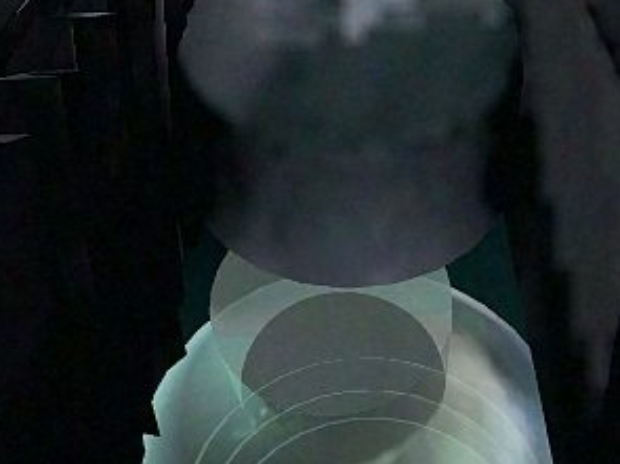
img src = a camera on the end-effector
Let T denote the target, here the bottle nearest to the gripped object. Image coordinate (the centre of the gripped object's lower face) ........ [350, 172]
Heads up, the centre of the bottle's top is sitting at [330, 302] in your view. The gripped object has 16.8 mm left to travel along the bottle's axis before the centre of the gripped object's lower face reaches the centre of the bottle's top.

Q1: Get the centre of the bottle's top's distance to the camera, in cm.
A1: 9.3 cm
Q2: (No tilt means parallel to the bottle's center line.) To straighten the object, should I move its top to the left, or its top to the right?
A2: Top to the left
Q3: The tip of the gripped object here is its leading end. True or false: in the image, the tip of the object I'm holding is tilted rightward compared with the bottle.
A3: False
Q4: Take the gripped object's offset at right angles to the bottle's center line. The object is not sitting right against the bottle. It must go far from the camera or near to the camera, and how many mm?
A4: Near to the camera, by 3.0 mm.
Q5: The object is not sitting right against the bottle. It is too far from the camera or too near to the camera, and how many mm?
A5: Too far from the camera, by 3.0 mm.
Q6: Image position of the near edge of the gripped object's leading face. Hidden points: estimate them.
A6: [369, 296]
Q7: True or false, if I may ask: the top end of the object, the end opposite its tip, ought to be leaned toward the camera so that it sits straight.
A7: True
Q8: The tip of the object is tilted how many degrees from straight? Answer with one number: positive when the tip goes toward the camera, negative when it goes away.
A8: +13°
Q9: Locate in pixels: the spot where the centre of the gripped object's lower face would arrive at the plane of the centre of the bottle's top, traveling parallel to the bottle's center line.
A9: [358, 269]
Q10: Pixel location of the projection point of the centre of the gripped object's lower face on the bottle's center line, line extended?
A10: [316, 209]
